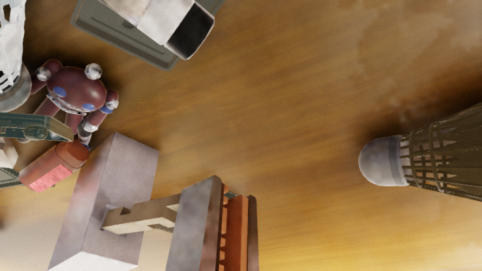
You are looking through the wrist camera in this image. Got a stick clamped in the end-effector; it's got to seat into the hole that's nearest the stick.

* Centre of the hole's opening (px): [116, 220]
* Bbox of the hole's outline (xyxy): [99, 203, 131, 237]
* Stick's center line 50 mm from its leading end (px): [173, 211]
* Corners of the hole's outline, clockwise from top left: [106, 203], [131, 212], [126, 237], [99, 229]
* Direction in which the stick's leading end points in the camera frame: [-0.71, 0.24, 0.66]
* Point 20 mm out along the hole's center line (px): [136, 208]
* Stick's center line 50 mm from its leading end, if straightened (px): [170, 187]
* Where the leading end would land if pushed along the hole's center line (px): [111, 223]
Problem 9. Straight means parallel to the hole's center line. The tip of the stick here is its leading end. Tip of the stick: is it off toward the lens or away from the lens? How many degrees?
Away from the lens, 4°
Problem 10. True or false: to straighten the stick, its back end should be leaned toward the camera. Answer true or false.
false
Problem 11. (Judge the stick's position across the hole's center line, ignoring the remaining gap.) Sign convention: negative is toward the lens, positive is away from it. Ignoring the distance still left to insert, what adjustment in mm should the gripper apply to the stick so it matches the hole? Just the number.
3
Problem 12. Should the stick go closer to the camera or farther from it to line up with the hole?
Farther
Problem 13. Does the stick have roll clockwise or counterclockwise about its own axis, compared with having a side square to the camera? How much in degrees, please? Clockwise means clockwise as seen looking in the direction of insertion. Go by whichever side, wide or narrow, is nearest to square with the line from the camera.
Clockwise, 31 degrees
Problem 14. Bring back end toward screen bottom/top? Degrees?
Toward screen top, 10°
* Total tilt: 11 degrees
